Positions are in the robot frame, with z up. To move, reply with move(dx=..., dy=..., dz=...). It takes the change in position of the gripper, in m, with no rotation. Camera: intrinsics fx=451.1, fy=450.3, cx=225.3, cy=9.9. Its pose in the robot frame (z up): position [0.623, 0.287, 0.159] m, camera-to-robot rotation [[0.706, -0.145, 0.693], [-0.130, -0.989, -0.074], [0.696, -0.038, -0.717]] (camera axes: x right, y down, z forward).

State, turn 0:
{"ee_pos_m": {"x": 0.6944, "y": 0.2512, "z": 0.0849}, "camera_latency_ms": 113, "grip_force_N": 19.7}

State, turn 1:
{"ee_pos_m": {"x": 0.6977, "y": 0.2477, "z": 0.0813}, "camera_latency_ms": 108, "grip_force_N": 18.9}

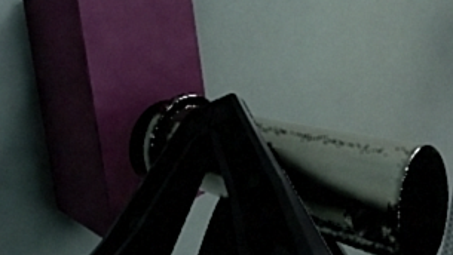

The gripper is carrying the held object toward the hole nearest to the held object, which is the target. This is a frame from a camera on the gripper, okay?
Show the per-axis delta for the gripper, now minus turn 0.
{"x": 0.0033, "y": -0.0035, "z": -0.0036}
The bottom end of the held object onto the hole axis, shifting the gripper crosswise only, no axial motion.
move(dx=0.0101, dy=-0.0078, dz=0.0000)
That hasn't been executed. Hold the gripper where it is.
move(dx=0.0000, dy=0.0000, dz=0.0000)
